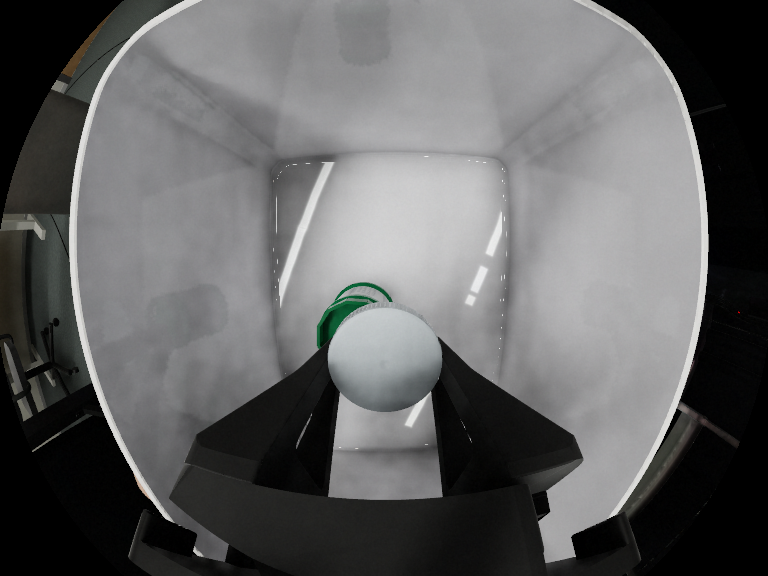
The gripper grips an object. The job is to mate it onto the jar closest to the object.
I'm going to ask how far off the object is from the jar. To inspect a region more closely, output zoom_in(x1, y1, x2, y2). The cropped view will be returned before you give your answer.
zoom_in(250, 260, 460, 470)
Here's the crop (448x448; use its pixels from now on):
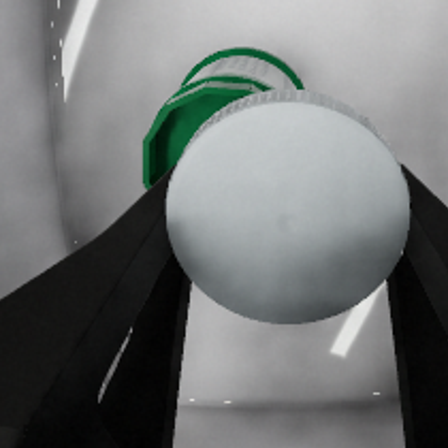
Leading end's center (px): (288, 202)
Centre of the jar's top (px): (223, 169)
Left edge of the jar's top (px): (140, 152)
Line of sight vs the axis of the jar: 20.4°
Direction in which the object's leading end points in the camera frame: [0.01, -0.12, 0.99]
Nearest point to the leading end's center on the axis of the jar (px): (212, 199)
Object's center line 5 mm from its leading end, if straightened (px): (288, 213)
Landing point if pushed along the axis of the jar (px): (288, 171)
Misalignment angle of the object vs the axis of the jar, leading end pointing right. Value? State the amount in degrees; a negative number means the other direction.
0.2
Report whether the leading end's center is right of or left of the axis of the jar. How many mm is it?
13 mm right
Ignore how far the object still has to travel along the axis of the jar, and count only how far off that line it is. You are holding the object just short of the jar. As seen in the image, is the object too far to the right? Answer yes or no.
Yes
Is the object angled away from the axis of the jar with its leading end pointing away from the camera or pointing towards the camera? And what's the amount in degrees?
1.0° away
